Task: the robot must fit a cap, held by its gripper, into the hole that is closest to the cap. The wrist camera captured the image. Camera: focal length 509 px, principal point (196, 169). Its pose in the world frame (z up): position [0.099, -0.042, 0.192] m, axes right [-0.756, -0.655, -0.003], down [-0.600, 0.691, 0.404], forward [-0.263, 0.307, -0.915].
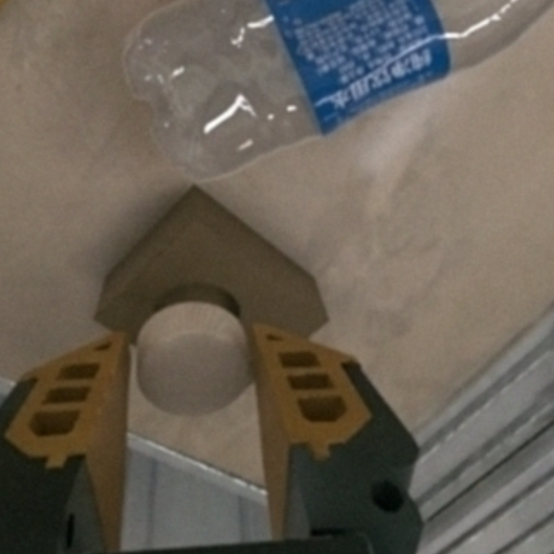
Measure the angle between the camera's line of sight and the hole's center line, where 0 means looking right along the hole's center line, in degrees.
40
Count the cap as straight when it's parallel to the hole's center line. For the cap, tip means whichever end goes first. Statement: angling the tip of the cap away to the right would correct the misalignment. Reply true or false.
true
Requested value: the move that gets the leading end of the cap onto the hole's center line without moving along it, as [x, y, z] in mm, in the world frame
[-11.5, 11.1, 0.0]
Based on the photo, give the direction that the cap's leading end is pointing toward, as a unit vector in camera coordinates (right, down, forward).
[-0.06, -0.41, 0.91]
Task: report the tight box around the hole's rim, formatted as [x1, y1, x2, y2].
[150, 282, 242, 354]
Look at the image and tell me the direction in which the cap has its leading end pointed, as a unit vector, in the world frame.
[0.05, 0.03, -1.00]
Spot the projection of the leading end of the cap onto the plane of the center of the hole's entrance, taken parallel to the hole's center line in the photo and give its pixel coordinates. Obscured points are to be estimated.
(192, 287)
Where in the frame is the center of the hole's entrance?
(196, 319)
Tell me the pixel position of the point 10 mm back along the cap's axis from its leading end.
(193, 368)
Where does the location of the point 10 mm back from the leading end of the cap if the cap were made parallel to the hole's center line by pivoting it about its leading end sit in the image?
(191, 368)
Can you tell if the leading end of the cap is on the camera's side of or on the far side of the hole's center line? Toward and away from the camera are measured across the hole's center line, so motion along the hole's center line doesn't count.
Camera's side
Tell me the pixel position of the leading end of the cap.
(191, 345)
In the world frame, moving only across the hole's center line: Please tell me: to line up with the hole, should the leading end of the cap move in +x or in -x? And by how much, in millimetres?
11.5 mm -x
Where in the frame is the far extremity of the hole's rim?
(196, 355)
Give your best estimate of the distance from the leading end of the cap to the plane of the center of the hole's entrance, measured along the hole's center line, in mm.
31.4
